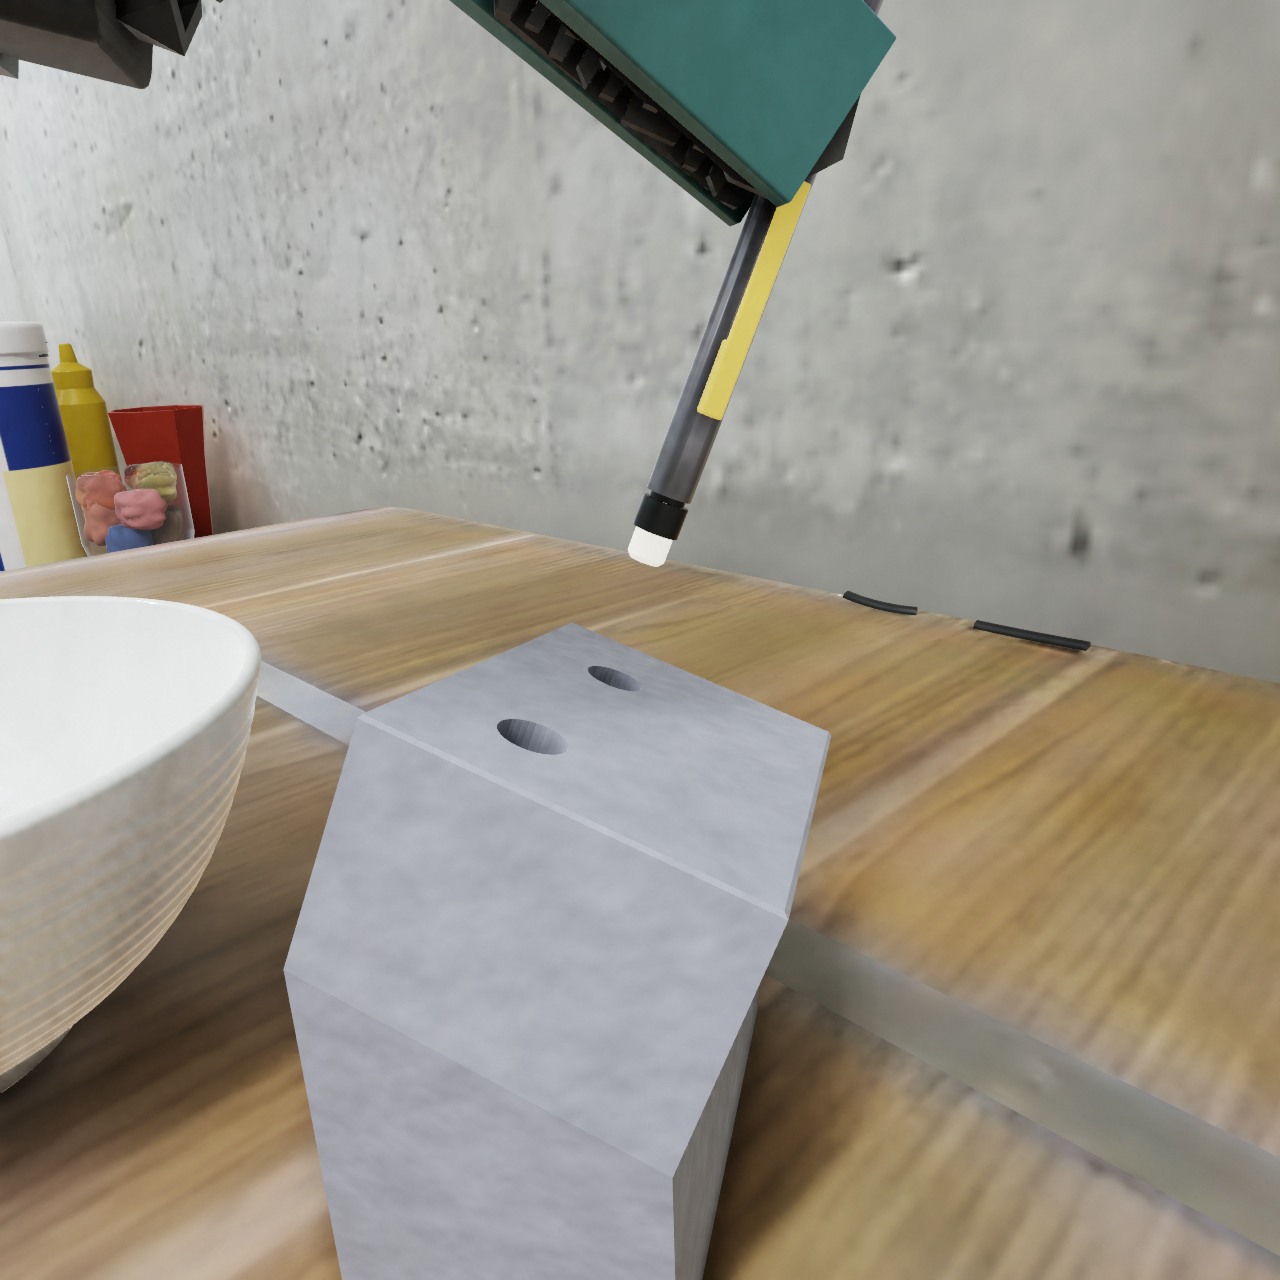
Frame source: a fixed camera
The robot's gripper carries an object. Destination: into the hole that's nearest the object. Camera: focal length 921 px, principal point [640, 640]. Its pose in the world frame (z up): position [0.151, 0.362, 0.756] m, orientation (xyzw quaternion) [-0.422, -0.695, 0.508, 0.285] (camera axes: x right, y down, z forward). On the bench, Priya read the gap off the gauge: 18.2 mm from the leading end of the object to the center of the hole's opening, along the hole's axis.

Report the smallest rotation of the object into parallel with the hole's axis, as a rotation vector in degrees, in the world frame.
[0, 1, 0]
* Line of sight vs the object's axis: 81°
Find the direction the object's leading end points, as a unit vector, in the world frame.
[0.25, -0.30, -0.92]
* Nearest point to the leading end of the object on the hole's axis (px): [654, 571]
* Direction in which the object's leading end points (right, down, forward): [-0.35, 0.91, 0.23]
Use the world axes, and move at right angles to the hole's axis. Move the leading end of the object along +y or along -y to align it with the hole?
+y
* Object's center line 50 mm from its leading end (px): [763, 243]
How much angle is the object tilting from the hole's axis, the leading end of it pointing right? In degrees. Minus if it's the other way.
-1
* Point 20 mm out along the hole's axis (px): [658, 560]
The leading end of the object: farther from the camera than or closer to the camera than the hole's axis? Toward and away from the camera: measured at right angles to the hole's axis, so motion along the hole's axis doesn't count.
Farther
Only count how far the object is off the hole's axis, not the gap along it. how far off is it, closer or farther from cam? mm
farther, 6 mm
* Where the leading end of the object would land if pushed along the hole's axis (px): [606, 664]
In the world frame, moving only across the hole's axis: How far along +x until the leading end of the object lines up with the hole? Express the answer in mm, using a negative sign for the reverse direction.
4
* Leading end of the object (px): [644, 561]
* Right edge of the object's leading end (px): [662, 567]
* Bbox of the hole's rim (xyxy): [587, 666, 641, 691]
